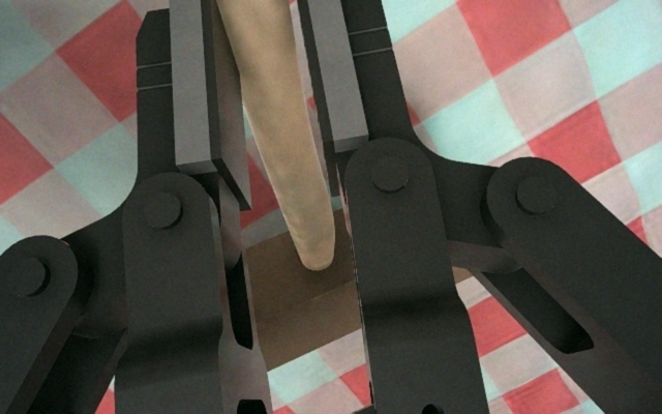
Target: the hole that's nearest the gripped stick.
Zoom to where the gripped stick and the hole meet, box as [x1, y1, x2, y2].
[240, 160, 430, 350]
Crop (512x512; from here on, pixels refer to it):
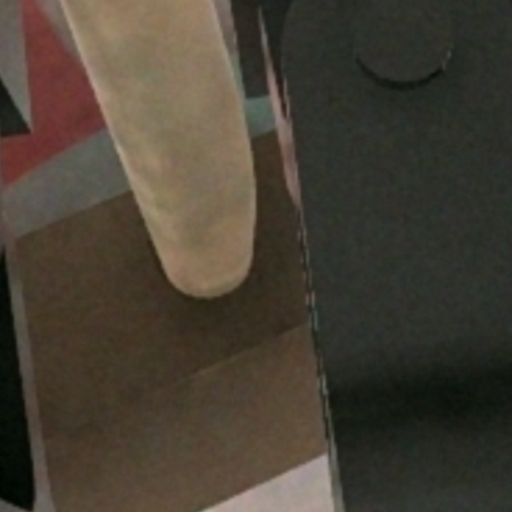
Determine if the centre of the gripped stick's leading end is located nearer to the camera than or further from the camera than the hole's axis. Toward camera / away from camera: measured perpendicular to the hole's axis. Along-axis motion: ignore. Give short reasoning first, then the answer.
Leading end at [207, 256], hole at [203, 240]
Gap along the axis ≈ 6.6 mm
Pushed straight in, it lands at [211, 277]
Its miss has a component of 38.2 px nearer to the camera
Scale that way ≈ 6.22 px/mm
Offset = 38.2 / 6.22 = 6.1 mm
=> Nearer
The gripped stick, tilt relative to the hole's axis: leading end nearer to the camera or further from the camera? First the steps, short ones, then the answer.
If it were straight, the gripped stick would be seen about 28° from end-on
It's seen about 24° from end-on
Its tail end leans 28 - 24 = 4° nearer to the camera, so its leading end points further from the camera
=> Further
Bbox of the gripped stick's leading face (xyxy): [162, 214, 253, 299]
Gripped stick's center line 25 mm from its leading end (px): [190, 175]
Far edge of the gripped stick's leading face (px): [200, 215]
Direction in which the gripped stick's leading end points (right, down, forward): [0.06, 0.47, 0.88]
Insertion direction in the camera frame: [0.07, 0.54, 0.84]
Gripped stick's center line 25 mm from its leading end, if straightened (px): [190, 162]
